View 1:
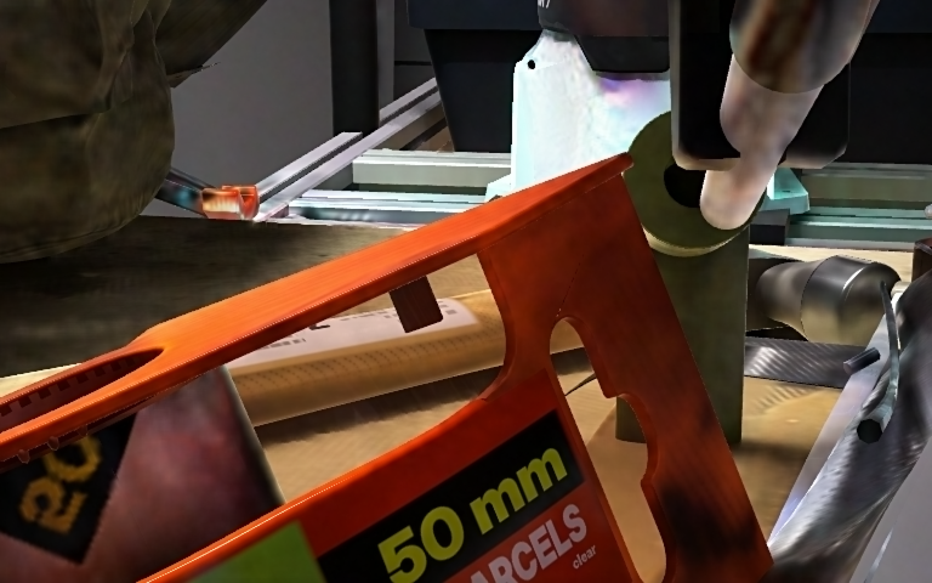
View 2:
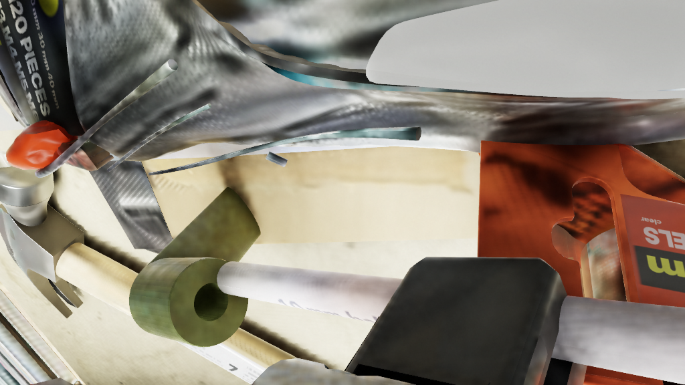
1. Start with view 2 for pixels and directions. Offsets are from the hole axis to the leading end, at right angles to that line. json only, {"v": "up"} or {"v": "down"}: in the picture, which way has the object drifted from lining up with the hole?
{"v": "up"}

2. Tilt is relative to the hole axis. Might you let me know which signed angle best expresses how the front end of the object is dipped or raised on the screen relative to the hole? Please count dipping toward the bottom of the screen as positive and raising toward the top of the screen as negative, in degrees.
-2.8°

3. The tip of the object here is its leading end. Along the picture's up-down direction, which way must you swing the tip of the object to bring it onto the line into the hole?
Downward
